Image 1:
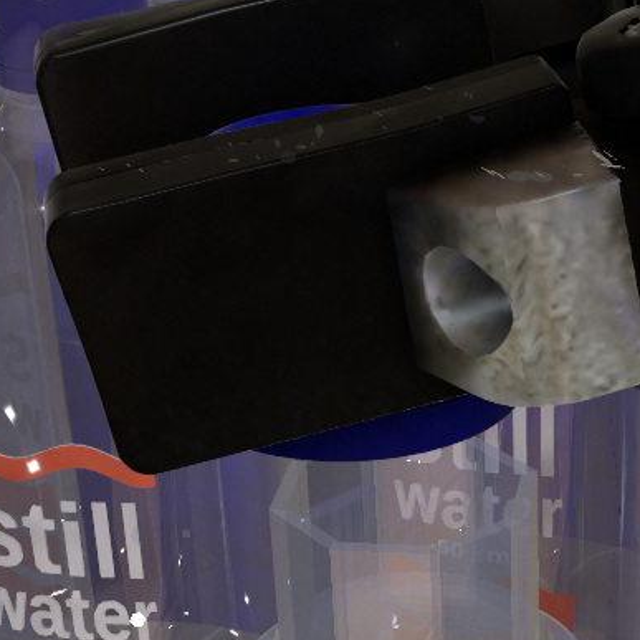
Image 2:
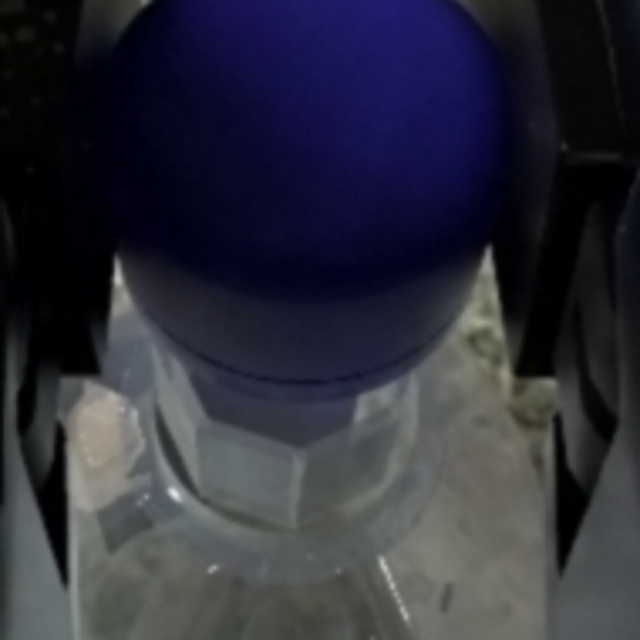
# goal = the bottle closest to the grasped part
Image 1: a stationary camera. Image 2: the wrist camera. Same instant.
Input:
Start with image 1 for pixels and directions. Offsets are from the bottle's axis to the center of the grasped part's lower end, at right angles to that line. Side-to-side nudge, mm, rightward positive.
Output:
3.8 mm
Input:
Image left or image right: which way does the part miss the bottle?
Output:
Image left
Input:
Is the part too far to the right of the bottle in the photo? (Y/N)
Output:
N
